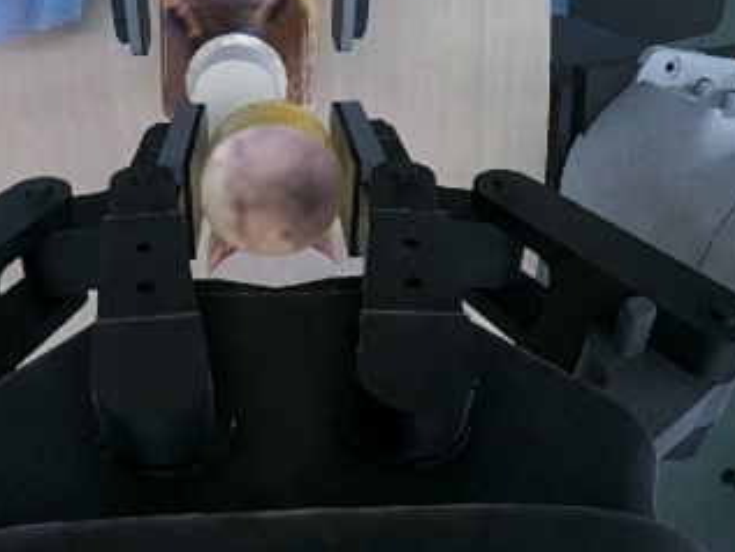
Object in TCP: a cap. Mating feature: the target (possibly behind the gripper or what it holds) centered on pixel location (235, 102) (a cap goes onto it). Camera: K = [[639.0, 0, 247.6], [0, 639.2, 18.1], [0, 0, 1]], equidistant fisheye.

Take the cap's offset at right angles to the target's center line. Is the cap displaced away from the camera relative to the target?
Yes
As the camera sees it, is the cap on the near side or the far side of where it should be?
the far side
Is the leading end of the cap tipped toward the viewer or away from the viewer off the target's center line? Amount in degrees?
Away, 6°
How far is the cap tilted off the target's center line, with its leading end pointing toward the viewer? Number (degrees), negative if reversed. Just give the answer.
-6
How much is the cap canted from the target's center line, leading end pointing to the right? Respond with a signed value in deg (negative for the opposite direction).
1
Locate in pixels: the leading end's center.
(270, 163)
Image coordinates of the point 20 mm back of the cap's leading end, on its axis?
(271, 189)
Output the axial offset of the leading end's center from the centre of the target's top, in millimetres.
27.3 mm
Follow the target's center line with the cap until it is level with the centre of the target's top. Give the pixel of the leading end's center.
(266, 128)
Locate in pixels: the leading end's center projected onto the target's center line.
(233, 134)
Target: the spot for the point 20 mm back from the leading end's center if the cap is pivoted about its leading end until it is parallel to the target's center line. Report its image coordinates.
(273, 197)
